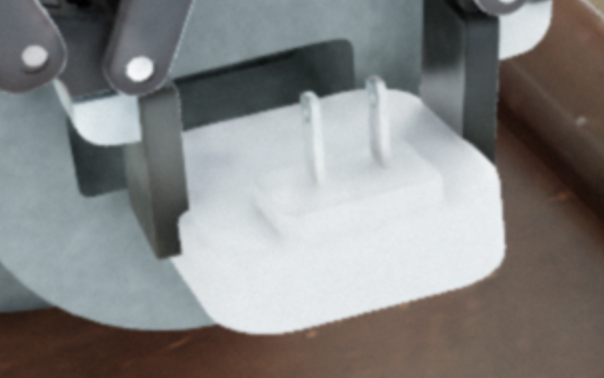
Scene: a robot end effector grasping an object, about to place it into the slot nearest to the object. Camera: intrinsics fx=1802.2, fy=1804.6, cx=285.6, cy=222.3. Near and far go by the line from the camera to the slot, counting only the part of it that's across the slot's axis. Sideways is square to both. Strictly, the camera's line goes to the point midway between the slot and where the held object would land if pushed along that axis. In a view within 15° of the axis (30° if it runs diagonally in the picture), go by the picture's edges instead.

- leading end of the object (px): (275, 153)
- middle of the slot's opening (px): (216, 117)
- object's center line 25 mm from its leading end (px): (314, 194)
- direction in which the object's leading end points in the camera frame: [-0.32, -0.36, 0.88]
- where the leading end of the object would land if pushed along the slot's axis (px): (269, 145)
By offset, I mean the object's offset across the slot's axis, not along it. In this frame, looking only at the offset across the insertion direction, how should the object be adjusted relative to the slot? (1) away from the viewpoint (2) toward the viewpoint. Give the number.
2
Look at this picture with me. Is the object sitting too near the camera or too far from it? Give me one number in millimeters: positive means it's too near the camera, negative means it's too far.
-13.8 mm
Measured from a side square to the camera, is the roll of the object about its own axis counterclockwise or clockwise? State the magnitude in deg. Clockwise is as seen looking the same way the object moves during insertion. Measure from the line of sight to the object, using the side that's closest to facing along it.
clockwise, 34 deg
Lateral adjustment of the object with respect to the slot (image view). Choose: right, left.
Left
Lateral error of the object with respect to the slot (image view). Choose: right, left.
Right
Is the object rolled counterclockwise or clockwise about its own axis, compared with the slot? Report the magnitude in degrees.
clockwise, 1 deg
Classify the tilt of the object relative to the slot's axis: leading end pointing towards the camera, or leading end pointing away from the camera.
away
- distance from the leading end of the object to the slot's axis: 14.9 mm
